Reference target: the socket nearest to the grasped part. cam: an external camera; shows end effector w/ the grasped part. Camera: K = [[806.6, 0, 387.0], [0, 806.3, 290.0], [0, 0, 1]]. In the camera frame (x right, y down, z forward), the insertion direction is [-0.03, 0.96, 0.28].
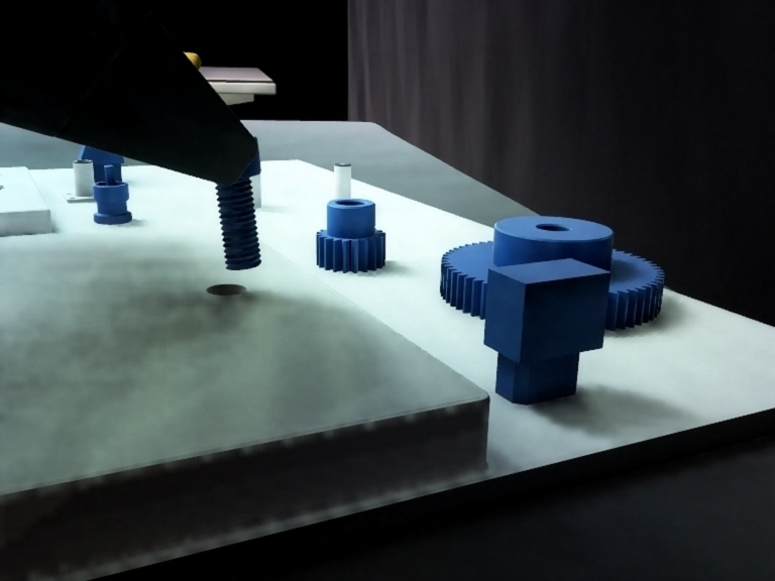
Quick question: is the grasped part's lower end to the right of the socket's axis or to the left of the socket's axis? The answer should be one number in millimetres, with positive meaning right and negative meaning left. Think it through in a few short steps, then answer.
Bottom at [243, 265], socket at [226, 289]
Gap along the axis ≈ 6.1 mm
Pushed straight in, it lands at [244, 291]
Its miss has a component of 17.6 px right
Scale that way ≈ 4.45 px/mm
Offset = 17.6 / 4.45 = 4.0 mm
Final answer: 4.0

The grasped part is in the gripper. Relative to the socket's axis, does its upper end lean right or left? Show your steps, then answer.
Bottom at [243, 265]
10 mm back along its center line: [238, 222]
If it were straight, that would be at [242, 222]
The difference has a component of 4.5 px left
At about 4.58 px/mm, that's 4.5 / 4.58 = 1.0 mm
Its upper end leans asin(1.0 / 10) = 6° that way, so its bottom points right
Final answer: left

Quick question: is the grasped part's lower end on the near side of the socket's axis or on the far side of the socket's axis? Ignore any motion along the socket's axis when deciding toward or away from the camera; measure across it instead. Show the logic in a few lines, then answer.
Bottom at [243, 265], socket at [226, 289]
Gap along the axis ≈ 6.1 mm
Pushed straight in, it lands at [244, 291]
Its miss has a component of 3.0 px to the near side
Scale that way ≈ 1.24 px/mm
Offset = 3.0 / 1.24 = 2.4 mm
Final answer: near side
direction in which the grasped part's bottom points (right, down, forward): [0.07, 0.96, 0.28]
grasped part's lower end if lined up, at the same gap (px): [226, 263]
